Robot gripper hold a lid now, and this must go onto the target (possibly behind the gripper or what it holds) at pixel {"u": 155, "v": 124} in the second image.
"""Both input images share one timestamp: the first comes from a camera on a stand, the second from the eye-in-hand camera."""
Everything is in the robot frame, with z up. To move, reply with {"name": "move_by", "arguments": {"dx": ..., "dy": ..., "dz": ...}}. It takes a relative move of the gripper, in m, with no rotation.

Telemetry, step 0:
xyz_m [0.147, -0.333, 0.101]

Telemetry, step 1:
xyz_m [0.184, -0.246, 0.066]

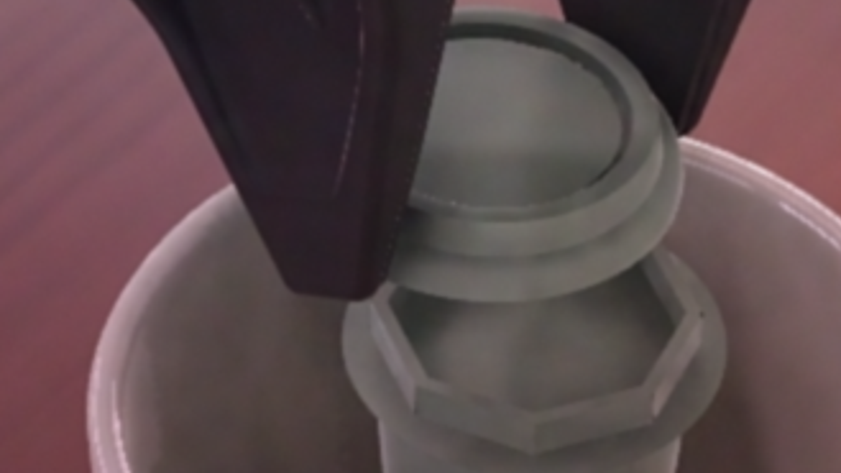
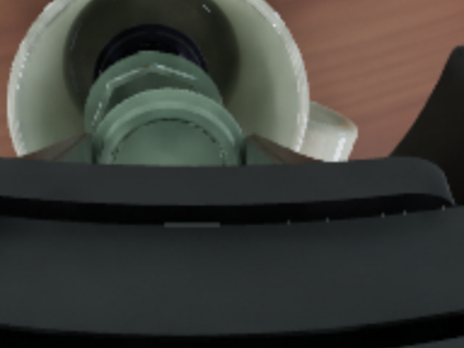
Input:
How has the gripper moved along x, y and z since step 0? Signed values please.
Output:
[0.037, 0.087, -0.035]
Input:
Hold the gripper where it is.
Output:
{"name": "move_by", "arguments": {"dx": 0.000, "dy": 0.000, "dz": 0.000}}
